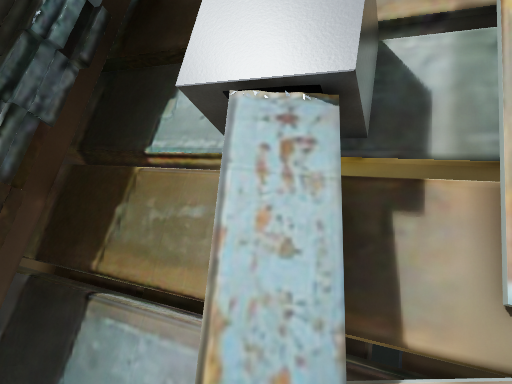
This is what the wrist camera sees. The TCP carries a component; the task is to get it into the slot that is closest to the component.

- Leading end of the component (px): (283,95)
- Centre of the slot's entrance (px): (270,93)
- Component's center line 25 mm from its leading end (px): (280,151)
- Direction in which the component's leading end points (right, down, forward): [0.07, -0.93, 0.36]
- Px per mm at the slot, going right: 2.4
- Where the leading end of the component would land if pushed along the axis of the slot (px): (285,86)

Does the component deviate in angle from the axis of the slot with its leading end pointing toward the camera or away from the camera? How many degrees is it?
5.0° away

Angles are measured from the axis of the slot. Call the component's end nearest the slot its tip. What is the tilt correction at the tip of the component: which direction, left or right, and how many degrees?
Right, 7.1°

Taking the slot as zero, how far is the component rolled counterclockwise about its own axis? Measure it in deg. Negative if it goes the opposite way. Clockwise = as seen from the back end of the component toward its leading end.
-19.9

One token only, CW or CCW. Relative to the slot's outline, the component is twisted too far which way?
CW

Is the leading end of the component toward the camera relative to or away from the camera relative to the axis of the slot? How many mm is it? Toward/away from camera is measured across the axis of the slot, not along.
6.7 mm toward

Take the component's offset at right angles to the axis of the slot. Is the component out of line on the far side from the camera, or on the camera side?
On the camera side, 6.7 mm.
